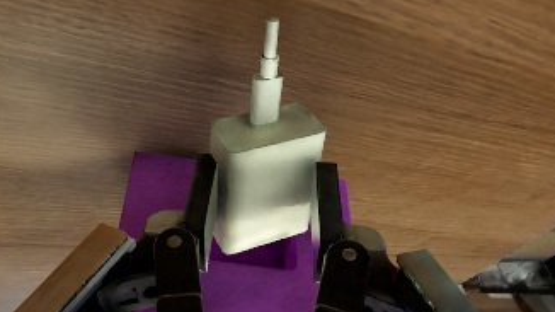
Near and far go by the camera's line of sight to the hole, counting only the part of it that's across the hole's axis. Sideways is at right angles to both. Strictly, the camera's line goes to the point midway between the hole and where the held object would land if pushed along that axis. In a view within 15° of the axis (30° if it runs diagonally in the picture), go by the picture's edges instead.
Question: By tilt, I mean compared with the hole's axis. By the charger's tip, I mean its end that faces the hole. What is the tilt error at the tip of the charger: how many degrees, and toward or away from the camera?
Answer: 11° toward the camera
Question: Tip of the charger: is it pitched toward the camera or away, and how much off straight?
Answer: Toward, 11°
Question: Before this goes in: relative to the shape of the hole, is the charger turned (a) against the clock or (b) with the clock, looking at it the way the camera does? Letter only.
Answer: a
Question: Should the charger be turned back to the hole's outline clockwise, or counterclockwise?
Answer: clockwise
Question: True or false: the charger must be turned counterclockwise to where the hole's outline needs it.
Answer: False
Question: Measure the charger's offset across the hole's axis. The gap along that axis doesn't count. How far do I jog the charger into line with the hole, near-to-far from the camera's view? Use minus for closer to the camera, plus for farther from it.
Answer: +3.4 mm
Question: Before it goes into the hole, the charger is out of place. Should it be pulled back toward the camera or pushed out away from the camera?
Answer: Pushed out
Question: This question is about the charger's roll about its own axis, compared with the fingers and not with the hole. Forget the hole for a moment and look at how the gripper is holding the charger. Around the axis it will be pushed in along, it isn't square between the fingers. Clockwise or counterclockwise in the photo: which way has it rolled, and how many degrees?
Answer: counterclockwise, 30 degrees
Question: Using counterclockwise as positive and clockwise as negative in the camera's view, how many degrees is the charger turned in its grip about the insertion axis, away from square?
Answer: +30°
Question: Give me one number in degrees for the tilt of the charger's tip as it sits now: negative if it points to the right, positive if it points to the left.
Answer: -11°
